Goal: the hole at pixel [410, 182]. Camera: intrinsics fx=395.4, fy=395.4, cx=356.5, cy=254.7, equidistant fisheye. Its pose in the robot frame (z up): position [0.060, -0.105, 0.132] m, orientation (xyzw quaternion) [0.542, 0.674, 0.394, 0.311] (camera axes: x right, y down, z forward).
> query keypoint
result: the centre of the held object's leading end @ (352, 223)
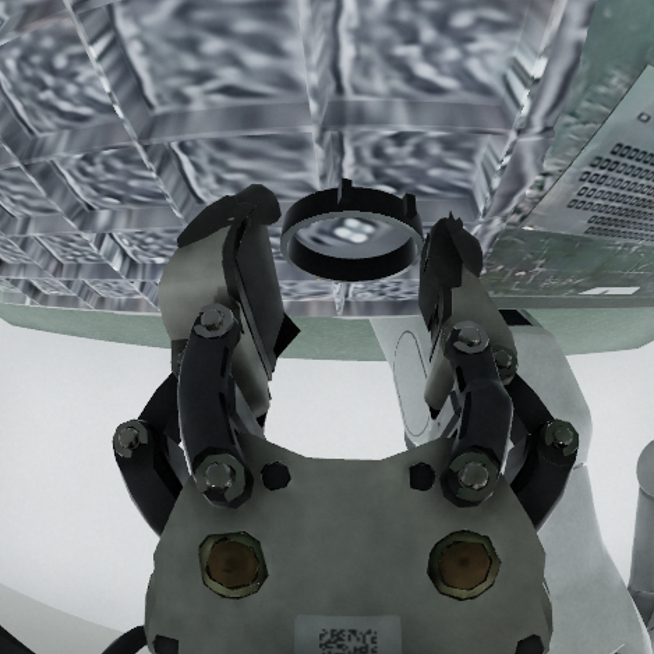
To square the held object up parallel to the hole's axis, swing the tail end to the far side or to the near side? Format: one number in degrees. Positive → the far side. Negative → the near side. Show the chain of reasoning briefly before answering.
If it were straight, the held object would be seen about 56° from end-on
It's seen about 56° from end-on
Its tail end leans 56 - 56 = 0°
=> 0
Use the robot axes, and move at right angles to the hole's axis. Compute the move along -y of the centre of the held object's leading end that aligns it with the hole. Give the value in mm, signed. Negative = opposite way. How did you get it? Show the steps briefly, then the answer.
Move right ≈ 22.3 mm, along [-0.31, 0.95, 0.00]
Move to the far side ≈ 9.8 mm, along [0.95, 0.31, 0.00]
y: 22.3 × 0.95 + 9.8 × 0.31 = 24.2 mm
=> -24.2
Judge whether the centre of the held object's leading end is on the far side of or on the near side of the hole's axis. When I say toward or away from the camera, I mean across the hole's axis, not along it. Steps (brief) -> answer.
Leading end at (352, 223), hole at (410, 182)
Gap along the axis ≈ 24.7 mm
Pushed straight in, it lands at (352, 169)
Its miss has a component of 16.7 px to the near side
Scale that way ≈ 1.69 px/mm
Offset = 16.7 / 1.69 = 9.9 mm
=> Near side
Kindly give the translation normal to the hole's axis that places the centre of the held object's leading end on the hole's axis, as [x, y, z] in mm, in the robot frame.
[2.5, 24.2, 0.0]
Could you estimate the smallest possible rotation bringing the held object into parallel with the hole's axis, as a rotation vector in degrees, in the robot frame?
[-1, -1, 0]
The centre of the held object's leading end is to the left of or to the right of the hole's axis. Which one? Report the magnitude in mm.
Left, 22.3 mm
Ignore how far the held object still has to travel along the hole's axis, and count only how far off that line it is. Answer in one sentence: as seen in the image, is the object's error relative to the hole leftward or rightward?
Its error is leftward.
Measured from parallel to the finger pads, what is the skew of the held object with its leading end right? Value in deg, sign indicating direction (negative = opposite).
1
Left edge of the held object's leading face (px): (289, 226)
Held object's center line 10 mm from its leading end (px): (352, 248)
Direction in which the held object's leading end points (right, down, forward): [0.01, -0.88, 0.48]
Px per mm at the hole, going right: 2.5
